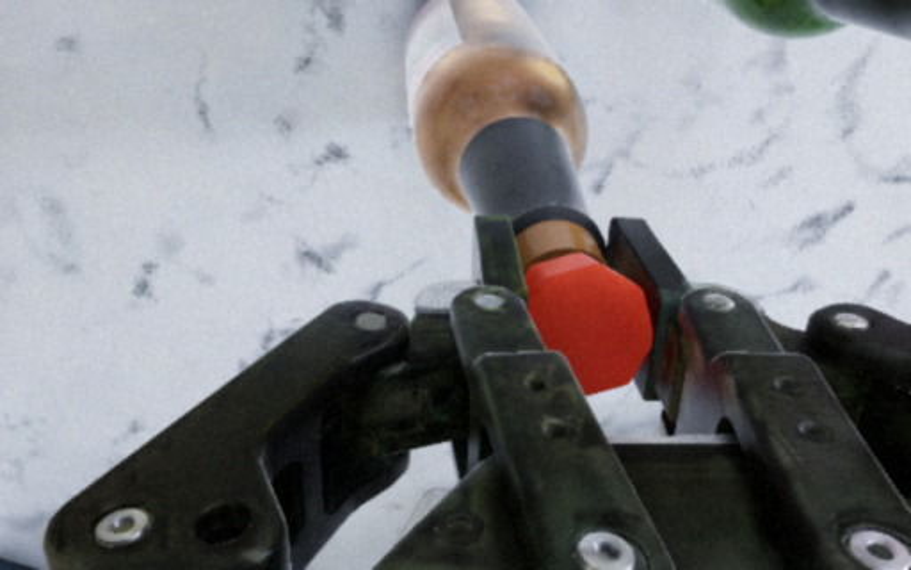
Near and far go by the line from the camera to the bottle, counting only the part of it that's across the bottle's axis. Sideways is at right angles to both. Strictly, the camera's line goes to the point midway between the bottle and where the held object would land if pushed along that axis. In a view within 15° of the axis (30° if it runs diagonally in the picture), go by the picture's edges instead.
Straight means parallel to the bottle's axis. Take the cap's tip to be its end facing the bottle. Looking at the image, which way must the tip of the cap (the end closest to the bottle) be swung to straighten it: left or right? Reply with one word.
right
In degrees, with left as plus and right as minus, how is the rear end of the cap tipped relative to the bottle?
-8°
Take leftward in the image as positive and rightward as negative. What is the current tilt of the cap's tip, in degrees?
8°
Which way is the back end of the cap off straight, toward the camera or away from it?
Toward the camera, by 23°.
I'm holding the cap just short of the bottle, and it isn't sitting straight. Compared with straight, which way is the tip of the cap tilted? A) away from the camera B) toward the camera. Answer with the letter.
A
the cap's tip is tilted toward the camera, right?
no
